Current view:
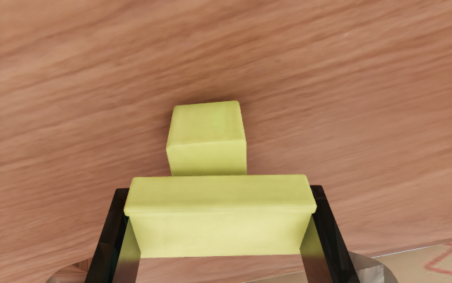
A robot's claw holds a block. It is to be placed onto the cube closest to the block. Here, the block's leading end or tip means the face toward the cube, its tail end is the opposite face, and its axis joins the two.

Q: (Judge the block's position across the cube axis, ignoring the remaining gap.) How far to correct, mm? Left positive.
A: 3.9 mm
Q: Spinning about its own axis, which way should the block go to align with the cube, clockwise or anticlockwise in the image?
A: It should go anticlockwise.
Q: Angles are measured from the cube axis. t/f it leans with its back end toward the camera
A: false
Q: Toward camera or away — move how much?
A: 7.7 mm toward the camera.
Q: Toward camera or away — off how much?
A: 7.7 mm away from the camera.
